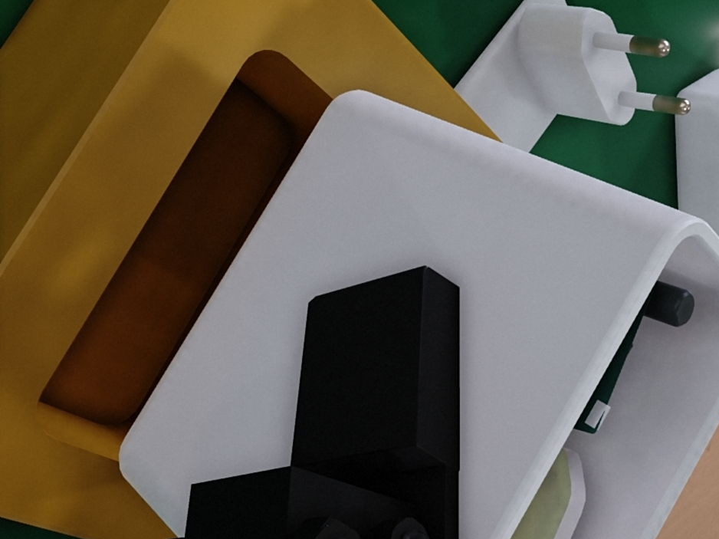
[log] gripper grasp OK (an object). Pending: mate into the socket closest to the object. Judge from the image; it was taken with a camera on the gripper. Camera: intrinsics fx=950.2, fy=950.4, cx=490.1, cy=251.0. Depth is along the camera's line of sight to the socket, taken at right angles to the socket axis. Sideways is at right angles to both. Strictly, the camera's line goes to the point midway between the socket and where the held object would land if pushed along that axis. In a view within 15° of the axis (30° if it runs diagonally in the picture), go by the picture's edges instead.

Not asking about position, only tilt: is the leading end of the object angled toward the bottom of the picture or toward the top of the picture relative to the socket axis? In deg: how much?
7° up
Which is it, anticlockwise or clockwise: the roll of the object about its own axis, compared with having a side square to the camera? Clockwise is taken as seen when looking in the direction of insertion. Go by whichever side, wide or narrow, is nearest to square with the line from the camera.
Anticlockwise
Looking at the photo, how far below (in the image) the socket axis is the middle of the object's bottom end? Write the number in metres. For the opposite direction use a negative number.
0.0006
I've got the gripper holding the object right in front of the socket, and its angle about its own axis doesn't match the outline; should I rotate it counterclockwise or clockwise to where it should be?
Rotate it 4° clockwise.
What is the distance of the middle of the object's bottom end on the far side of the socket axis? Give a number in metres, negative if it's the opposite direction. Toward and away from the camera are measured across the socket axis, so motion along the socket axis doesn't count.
0.0005
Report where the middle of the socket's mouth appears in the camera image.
(232, 272)
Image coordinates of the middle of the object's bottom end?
(301, 306)
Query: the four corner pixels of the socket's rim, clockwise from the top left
(261, 34), (394, 154), (205, 491), (20, 427)
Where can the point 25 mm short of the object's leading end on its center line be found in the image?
(414, 382)
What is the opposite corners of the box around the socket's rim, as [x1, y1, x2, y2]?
[20, 34, 394, 491]
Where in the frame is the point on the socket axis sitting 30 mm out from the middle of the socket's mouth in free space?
(362, 328)
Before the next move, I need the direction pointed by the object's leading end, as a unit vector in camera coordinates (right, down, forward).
[-0.69, -0.34, 0.64]
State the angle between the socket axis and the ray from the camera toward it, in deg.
37
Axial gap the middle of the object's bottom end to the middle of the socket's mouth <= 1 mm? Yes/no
No
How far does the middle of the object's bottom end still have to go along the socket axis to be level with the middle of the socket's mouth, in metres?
0.0168 m
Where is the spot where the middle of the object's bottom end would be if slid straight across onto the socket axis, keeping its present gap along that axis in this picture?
(300, 302)
